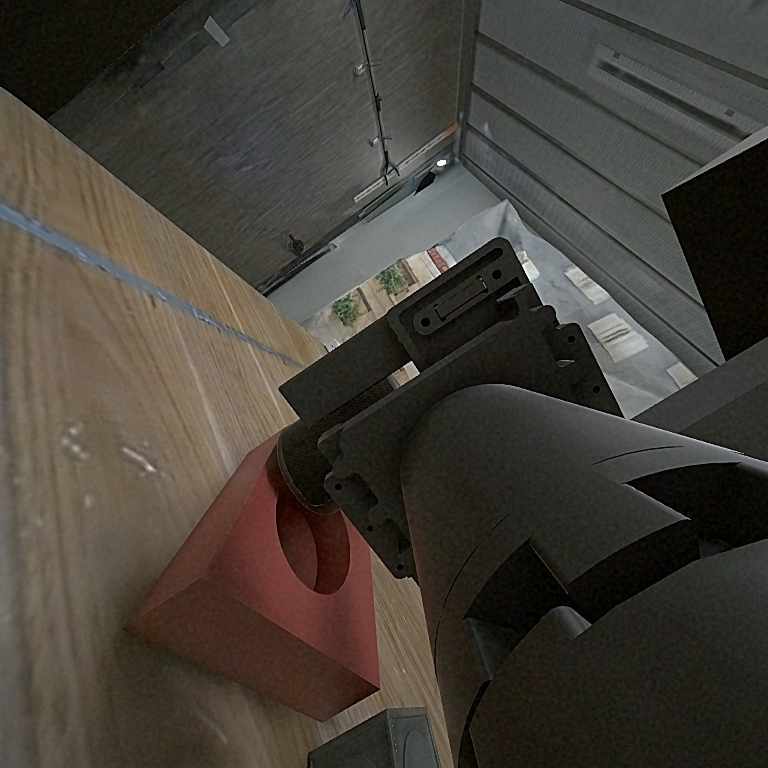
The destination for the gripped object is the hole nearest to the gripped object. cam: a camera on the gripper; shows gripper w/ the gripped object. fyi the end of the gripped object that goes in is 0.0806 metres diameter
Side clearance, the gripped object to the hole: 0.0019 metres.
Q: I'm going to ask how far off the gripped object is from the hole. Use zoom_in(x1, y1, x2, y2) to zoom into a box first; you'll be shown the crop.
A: zoom_in(110, 360, 470, 720)
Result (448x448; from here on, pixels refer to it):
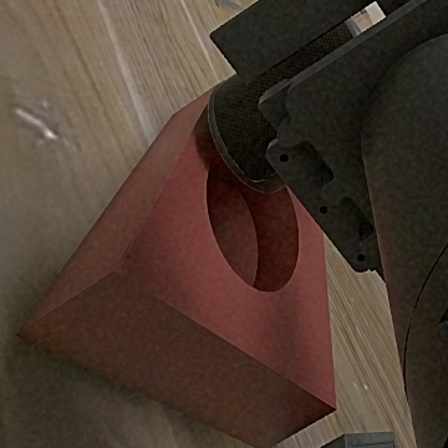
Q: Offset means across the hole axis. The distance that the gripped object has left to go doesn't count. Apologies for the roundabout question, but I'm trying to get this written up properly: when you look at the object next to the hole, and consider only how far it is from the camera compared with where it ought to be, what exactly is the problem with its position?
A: It's too far from the camera
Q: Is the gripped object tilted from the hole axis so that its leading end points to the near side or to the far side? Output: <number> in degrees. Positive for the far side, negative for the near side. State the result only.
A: -0.7
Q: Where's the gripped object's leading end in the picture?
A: [248, 135]
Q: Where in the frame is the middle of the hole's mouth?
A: [258, 206]
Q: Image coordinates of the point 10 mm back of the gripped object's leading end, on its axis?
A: [261, 127]
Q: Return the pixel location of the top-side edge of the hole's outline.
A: [227, 144]
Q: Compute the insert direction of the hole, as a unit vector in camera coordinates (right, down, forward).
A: [-0.83, 0.56, 0.07]
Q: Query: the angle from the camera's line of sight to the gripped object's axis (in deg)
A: 62.1 deg
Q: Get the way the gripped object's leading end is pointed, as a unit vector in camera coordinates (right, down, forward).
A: [-0.83, 0.55, 0.06]
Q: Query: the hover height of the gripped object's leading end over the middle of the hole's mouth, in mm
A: 10.1 mm
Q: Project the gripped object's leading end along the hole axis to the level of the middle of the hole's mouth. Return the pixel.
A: [236, 142]
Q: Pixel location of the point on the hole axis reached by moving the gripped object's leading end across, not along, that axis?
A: [271, 197]
